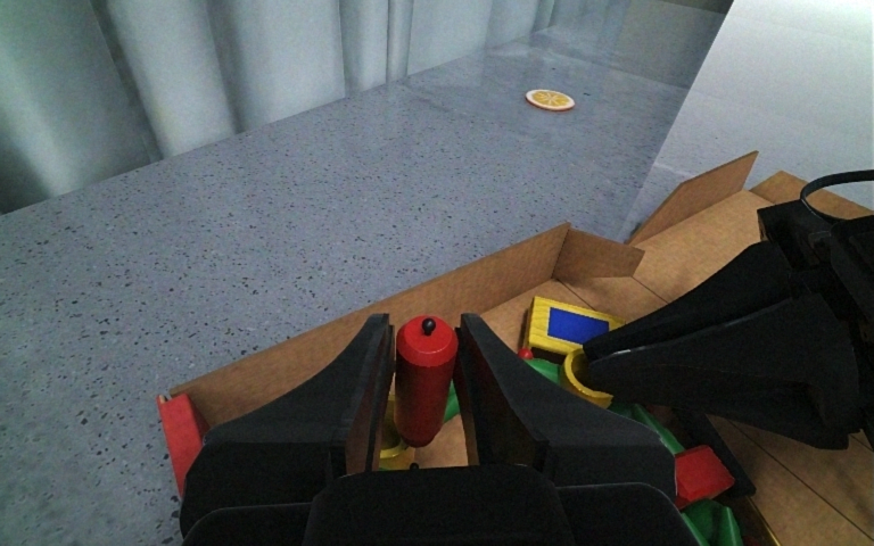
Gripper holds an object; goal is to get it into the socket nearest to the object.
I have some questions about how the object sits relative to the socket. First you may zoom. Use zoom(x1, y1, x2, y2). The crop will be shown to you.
zoom(340, 340, 530, 530)
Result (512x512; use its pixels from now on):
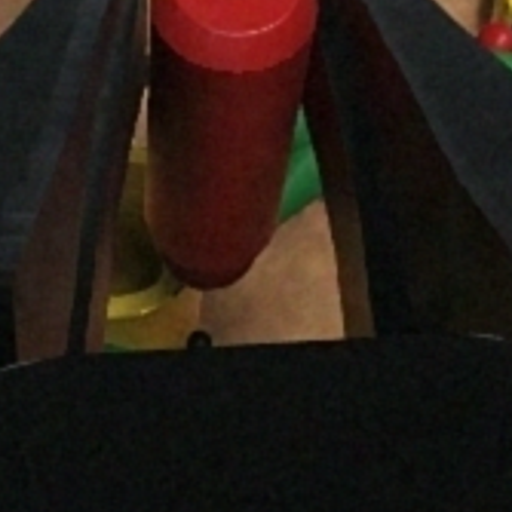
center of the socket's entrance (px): (117, 225)
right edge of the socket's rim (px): (188, 227)
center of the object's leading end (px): (207, 247)
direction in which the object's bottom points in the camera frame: [-0.08, 0.73, 0.68]
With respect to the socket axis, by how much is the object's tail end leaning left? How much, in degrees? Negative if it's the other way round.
0
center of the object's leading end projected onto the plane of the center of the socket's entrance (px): (205, 266)
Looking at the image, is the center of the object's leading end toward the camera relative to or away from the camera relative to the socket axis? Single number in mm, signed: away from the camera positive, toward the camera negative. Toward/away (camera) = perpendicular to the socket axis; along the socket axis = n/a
-5
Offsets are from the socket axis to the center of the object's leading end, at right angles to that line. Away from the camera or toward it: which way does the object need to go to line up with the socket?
away
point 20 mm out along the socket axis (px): (117, 145)
